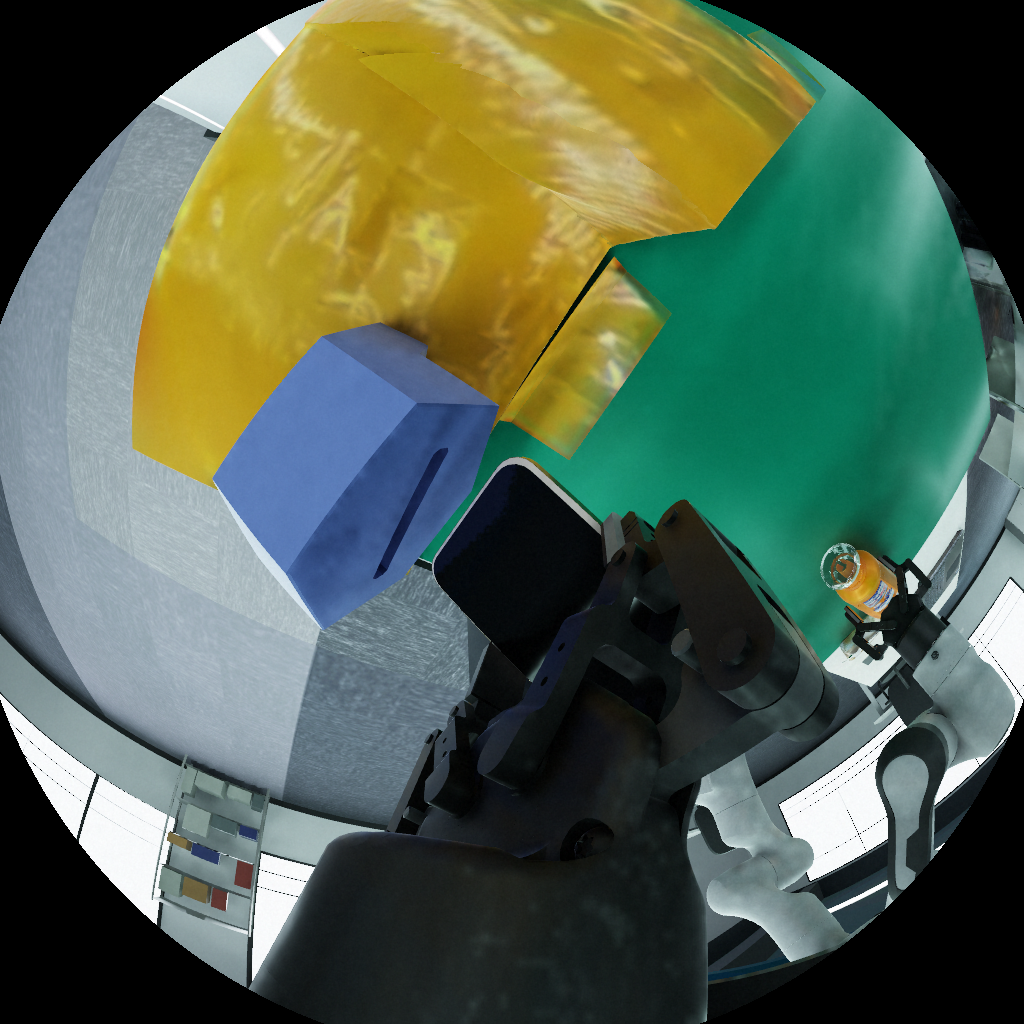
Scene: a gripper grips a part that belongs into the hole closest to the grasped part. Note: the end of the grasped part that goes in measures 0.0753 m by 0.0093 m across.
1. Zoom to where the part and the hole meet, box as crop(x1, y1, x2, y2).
crop(290, 290, 660, 660)
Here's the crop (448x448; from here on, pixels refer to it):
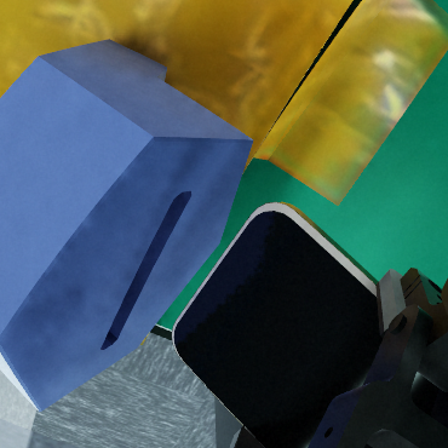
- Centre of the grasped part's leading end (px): (214, 269)
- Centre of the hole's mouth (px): (141, 278)
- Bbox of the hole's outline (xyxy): [98, 190, 194, 352]
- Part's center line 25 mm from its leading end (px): (261, 317)
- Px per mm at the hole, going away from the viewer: 0.9
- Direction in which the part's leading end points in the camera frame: [-0.69, -0.68, 0.24]
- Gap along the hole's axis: 20.2 mm
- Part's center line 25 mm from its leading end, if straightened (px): (268, 311)
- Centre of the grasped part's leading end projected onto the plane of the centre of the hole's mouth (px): (173, 236)
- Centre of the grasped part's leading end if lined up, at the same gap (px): (180, 311)

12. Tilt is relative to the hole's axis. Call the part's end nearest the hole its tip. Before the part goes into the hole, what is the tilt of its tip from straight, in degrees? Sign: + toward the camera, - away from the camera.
-5.3°

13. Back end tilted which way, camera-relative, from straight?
Toward the camera.

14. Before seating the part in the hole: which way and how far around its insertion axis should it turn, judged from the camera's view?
counterclockwise 1.7°

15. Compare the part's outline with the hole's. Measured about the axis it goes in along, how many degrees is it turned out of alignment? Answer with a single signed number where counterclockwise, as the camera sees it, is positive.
-1.7 degrees
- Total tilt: 9.1°
